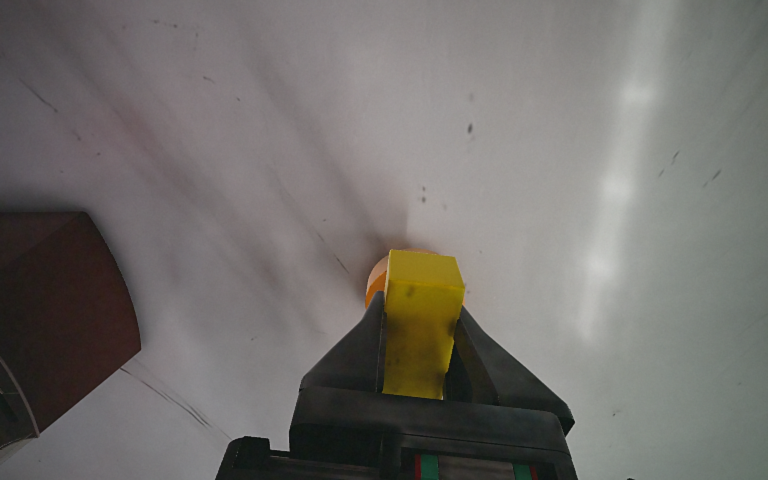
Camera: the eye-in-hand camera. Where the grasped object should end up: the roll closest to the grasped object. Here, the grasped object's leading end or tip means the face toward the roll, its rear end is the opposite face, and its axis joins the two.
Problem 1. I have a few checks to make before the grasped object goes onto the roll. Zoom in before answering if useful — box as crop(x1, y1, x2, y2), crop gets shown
crop(310, 220, 510, 420)
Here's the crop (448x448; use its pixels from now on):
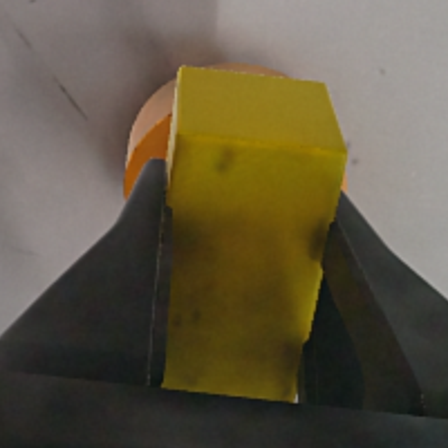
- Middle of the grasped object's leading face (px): (232, 196)
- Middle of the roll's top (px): (234, 193)
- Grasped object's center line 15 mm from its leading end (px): (235, 237)
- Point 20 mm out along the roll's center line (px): (237, 250)
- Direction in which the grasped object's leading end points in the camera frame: [0.03, -0.38, 0.92]
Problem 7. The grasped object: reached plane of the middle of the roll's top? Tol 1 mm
No
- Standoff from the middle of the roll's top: 0.0145 m
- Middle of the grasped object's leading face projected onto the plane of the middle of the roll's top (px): (231, 157)
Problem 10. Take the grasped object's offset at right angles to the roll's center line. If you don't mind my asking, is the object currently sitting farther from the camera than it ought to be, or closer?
closer
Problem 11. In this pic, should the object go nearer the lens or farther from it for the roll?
Farther
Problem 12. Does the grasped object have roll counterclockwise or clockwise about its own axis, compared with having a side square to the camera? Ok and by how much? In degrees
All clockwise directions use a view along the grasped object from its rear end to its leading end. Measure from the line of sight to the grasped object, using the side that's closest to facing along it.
Clockwise, 12°
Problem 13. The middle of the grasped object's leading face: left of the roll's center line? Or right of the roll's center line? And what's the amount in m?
Left, 0.0004 m
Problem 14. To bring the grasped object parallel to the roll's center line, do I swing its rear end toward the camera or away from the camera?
Away
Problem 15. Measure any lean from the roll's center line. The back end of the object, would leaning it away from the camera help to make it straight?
Yes
